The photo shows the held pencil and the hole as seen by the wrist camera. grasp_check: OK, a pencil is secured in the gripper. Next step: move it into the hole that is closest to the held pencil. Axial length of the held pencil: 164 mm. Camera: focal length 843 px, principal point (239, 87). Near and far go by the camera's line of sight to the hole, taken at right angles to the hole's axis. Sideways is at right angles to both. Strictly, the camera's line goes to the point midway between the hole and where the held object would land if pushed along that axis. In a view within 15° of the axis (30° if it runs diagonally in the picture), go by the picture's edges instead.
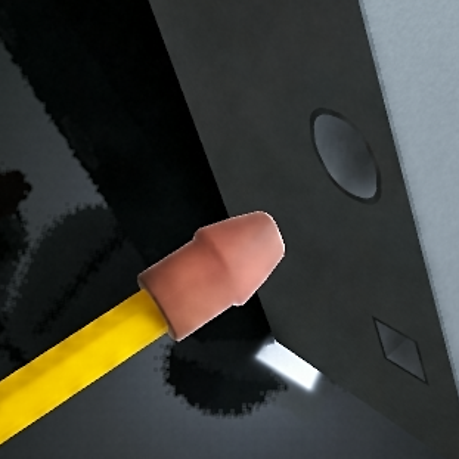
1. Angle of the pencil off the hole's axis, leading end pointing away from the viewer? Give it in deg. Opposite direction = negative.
-7.7
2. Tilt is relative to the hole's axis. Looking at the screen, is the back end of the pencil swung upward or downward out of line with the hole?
upward
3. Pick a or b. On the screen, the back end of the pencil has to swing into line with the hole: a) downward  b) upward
a
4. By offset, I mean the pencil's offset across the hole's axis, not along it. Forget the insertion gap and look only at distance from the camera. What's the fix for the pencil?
Move it away from the camera.
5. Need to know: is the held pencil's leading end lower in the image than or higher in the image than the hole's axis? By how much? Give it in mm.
2.9 mm lower
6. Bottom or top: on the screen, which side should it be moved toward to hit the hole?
top
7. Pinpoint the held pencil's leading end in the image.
(275, 230)
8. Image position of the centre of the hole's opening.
(344, 156)
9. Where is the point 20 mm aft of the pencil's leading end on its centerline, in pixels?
(169, 300)
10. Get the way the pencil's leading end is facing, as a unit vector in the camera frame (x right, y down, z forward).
[0.82, -0.48, 0.32]
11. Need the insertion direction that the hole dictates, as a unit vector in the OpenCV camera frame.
[0.76, -0.48, 0.45]
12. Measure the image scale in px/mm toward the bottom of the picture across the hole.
5.8
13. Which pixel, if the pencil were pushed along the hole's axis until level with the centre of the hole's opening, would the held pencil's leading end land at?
(361, 165)
